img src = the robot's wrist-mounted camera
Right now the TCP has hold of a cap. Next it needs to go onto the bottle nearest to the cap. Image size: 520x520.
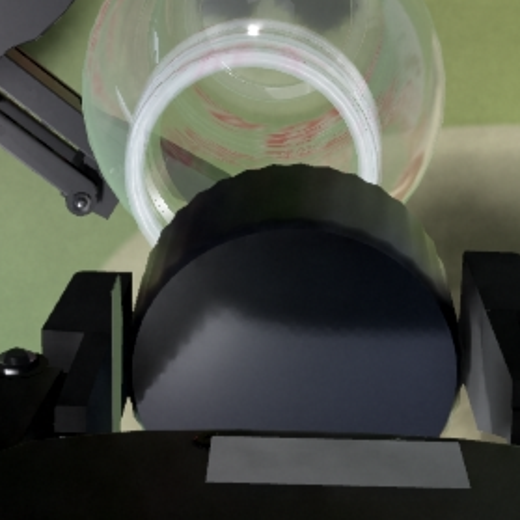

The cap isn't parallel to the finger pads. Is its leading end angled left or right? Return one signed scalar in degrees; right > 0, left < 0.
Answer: 0
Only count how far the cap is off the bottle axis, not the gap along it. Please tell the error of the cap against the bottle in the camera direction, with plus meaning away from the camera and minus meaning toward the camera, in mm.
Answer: +16.6 mm
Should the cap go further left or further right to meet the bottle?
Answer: left
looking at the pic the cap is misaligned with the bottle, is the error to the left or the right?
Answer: to the right
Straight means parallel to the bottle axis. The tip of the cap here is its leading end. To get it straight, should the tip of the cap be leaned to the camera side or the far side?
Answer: Lean it 8° to the far side.
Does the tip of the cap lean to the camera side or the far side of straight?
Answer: It leans to the camera side, by 8°.
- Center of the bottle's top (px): (251, 174)
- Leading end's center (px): (294, 307)
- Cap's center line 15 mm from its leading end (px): (294, 365)
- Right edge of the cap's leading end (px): (448, 312)
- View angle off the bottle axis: 13°
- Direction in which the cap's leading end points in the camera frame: [0.01, -0.32, 0.95]
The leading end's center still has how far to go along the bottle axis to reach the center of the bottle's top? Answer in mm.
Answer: Unclear when looking along the axis: probably 2 to 19 mm. A look from the side would settle it.
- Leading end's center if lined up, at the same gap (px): (251, 182)
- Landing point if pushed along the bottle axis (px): (293, 296)
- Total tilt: 8°
